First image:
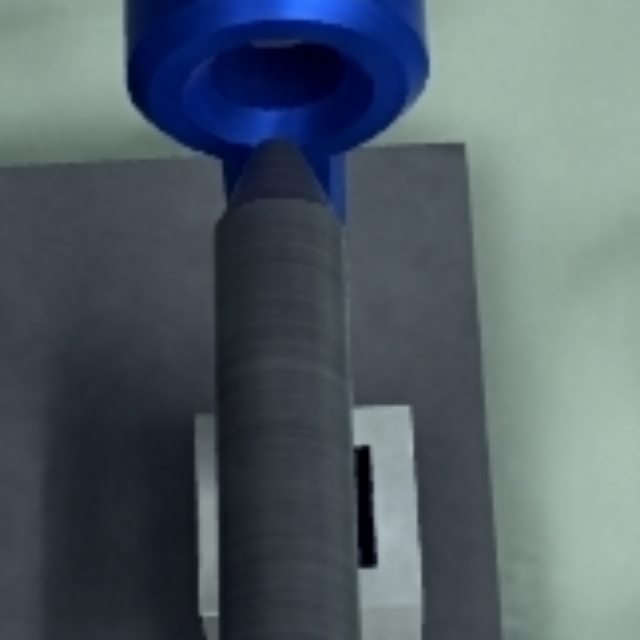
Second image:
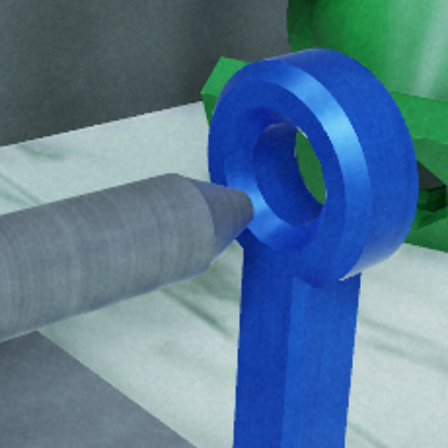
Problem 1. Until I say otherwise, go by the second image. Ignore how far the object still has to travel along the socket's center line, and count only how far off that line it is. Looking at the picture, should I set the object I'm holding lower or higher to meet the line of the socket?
higher

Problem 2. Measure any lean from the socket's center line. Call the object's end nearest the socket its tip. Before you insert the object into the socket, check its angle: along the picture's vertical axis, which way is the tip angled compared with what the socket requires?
Down

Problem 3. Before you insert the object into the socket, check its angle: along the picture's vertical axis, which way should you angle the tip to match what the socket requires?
Up

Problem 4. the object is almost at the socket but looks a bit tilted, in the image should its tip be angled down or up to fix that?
its tip should be angled up.

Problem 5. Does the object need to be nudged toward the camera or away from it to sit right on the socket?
Toward it

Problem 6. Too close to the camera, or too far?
Too far.
